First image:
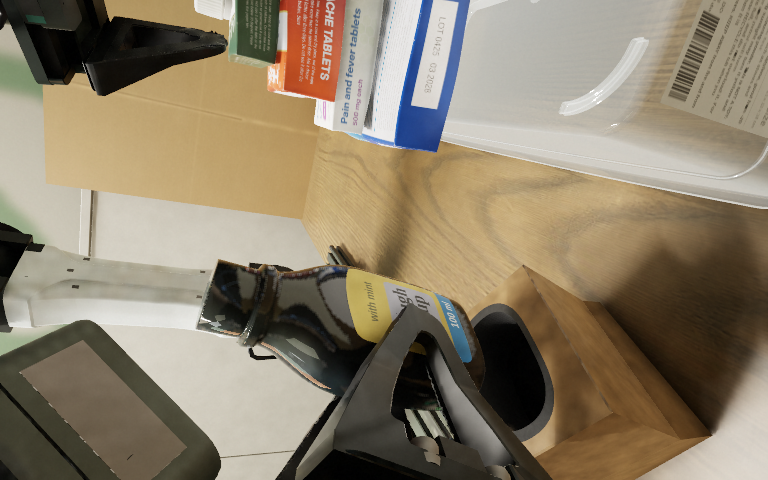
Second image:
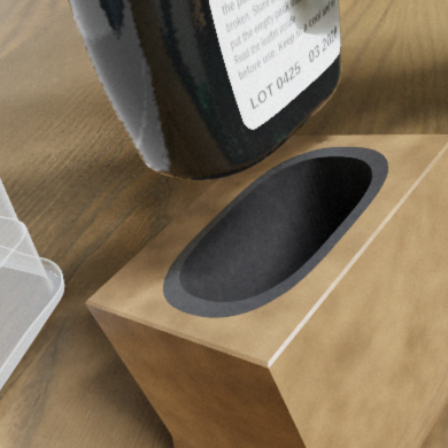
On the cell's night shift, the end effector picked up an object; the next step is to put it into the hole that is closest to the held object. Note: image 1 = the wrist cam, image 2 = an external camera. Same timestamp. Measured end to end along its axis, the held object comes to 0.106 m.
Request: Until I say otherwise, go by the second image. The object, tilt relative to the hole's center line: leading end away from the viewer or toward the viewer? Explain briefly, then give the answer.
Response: Leading end at (245, 122)
20 mm back along its center line: (223, 29)
If it were straight, that would be at (211, 31)
The difference has a component of 2.2 px toward the viewer
At about 1.2 px/mm, that's 2.2 / 1.2 = 1.8 mm
Its tail end leans asin(1.8 / 20) = 5° that way, so its leading end points away from the viewer
Final answer: away

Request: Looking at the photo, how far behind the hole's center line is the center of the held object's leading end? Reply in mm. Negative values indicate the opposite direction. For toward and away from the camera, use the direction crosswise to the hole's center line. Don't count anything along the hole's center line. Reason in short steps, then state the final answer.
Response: The second image: leading end at (245, 122), hole at (276, 221)
The first image: leading end at (456, 352), hole at (501, 366)
Let g be the gap along the axis, d the offset away from the second image's camera, and s the offset to the right in the second image
s ≈ 1.5 mm
In the second image it looks 21.9 mm out along the axis: 0.86 g + 0.51 d = 21.9
In the first image it looks 19.6 mm out along the axis: 0.65 g - 0.75 d - 0.08 s = 19.6
Solving: g = 27.1 mm, d = -2.8 mm
Final answer: -2.8

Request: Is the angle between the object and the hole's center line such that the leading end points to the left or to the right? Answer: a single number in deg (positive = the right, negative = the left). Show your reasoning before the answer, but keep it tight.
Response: Leading end at (245, 122)
20 mm back along its center line: (223, 29)
If it were straight, that would be at (211, 31)
The difference has a component of 11.6 px to the right
At about 5.26 px/mm, that's 11.6 / 5.26 = 2.2 mm
Its tail end leans asin(2.2 / 20) = 6° that way, so its leading end points to the left
Final answer: -6
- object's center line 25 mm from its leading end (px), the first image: (409, 341)
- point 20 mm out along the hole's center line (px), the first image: (472, 354)
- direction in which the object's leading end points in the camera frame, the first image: [0.86, 0.30, 0.42]
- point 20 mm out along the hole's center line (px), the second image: (248, 149)
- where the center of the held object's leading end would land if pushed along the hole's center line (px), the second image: (284, 224)
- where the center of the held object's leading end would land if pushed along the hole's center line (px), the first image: (496, 368)

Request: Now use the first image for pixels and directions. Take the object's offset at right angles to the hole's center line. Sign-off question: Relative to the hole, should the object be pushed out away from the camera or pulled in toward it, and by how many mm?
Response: In toward the camera, 2.5 mm

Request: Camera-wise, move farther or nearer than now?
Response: Nearer
